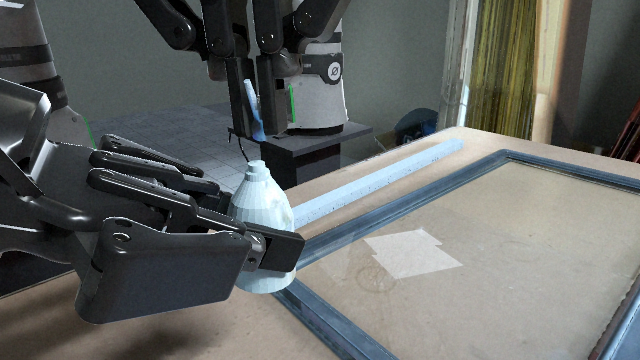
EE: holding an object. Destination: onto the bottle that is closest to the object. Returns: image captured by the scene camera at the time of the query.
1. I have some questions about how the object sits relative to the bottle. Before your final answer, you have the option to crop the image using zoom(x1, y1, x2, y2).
zoom(220, 60, 360, 200)
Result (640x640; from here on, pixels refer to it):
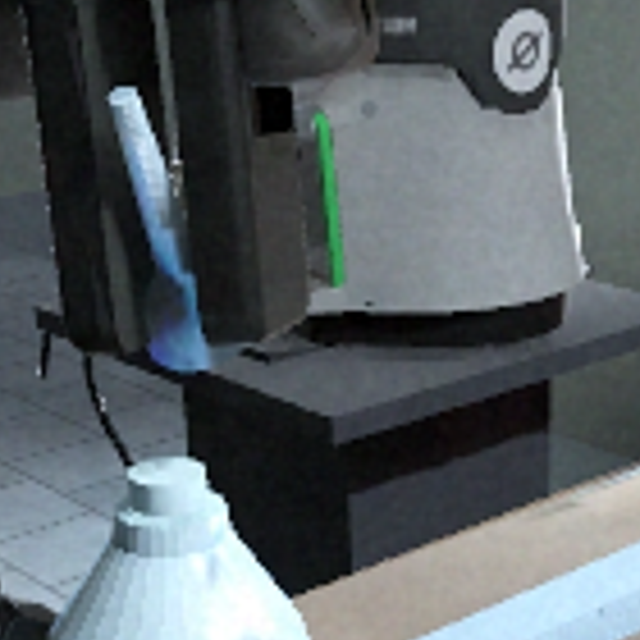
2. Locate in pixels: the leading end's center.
(202, 333)
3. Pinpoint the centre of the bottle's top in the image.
(166, 471)
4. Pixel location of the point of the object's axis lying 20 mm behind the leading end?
(155, 189)
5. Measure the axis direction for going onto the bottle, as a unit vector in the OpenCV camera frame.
[0.01, 0.92, 0.40]
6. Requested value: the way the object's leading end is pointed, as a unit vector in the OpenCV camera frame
[0.14, 0.67, 0.73]
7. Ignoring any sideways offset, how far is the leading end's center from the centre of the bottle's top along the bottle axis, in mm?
15.0 mm
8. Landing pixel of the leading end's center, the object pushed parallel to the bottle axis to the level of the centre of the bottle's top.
(211, 455)
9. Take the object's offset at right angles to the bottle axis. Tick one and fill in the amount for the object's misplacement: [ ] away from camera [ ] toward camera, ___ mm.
Away from camera, 4.2 mm
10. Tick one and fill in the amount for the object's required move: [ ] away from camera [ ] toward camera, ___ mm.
Toward camera, 4.2 mm
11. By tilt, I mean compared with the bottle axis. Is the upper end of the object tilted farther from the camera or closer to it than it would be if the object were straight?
closer
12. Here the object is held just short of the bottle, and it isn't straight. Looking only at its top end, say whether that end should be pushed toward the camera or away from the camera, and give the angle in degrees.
Away from the camera, 22°
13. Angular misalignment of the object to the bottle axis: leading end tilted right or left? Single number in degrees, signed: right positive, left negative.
11
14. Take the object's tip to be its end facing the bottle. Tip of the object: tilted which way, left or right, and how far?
11° to the right
